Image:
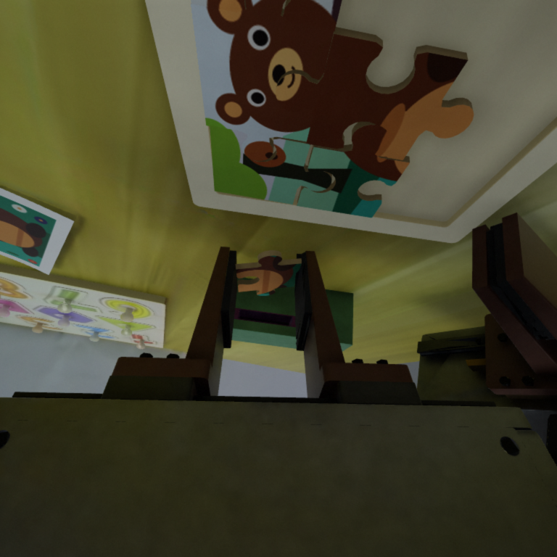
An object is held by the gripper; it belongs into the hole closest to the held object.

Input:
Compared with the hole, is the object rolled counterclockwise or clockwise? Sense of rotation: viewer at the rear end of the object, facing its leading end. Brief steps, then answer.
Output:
Across its leading end, its midline runs from [258, 294] to [271, 293]
Matched to the hole, that would run from [258, 292] to [271, 294]
So it's rolled about 14° counterclockwise
=> Counterclockwise
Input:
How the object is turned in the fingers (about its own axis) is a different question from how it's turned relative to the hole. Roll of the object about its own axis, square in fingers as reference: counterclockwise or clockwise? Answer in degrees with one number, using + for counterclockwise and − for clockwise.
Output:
+9
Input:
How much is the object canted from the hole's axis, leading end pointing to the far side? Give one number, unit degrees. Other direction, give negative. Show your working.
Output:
Leading end at [265, 293]
50 mm back along its center line: [270, 253]
If it were straight, that would be at [273, 251]
The difference has a component of 2.5 px to the near side
At about 2.17 px/mm, that's 2.5 / 2.17 = 1.2 mm
Its rear end leans asin(1.2 / 50) = 1° that way, so its leading end points to the far side
=> +1
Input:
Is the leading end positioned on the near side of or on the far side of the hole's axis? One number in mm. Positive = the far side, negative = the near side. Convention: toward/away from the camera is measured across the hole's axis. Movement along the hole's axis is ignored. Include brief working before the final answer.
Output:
Leading end at [265, 293], hole at [265, 317]
Gap along the axis ≈ 20.7 mm
Pushed straight in, it lands at [263, 305]
Its miss has a component of 11.4 px to the far side
Scale that way ≈ 1.58 px/mm
Offset = 11.4 / 1.58 = 7.2 mm
=> +7.2
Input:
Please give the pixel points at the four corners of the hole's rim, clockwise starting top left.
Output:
[239, 309], [292, 316], [291, 325], [237, 318]
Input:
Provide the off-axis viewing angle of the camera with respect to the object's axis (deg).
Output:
19 degrees
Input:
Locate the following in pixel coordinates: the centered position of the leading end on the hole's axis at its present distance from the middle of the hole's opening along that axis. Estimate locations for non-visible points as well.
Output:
[267, 306]
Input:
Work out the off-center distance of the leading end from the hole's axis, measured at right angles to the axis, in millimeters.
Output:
7.7 mm
